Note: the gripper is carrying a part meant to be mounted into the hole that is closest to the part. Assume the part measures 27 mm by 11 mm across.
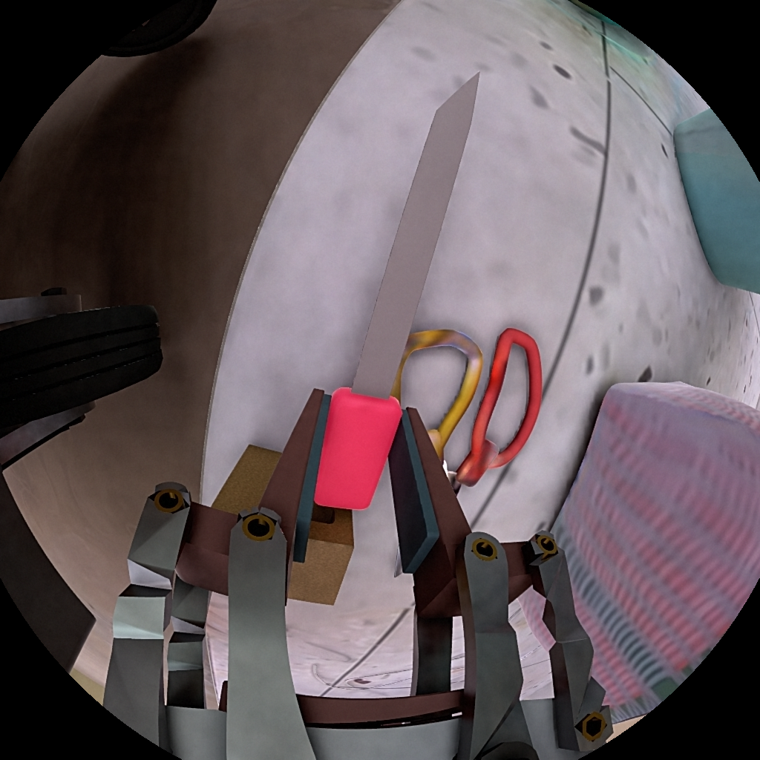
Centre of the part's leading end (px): (340, 501)
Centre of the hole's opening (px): (305, 510)
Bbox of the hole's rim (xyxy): [273, 496, 334, 524]
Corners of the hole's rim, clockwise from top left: (278, 496), (334, 508), (334, 524), (273, 512)
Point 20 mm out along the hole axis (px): (312, 477)
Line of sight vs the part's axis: 42.8°
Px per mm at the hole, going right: 2.1
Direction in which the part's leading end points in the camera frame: [-0.26, 0.89, 0.38]
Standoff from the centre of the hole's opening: 7.4 mm
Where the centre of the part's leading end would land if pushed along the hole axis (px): (336, 513)
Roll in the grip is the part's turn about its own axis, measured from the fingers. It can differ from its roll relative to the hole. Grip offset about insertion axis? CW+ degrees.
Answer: -3.4°
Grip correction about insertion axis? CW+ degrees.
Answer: +3.4°
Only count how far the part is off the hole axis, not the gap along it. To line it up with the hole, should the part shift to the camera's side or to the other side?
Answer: the camera's side
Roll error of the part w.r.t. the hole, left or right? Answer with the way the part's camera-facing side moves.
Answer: Right
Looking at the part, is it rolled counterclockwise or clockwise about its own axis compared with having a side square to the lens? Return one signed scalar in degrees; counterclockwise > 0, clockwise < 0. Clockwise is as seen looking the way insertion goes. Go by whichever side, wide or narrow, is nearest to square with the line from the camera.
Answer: 12.1
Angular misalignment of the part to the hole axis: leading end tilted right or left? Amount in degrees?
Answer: 0.5° right
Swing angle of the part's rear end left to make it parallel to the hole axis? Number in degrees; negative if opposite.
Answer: -0.5
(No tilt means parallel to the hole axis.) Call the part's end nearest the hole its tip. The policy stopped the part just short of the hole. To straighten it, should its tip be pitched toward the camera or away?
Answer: Its tip should be pitched toward the camera.
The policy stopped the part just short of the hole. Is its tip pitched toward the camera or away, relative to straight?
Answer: Its tip is pitched away from the camera.
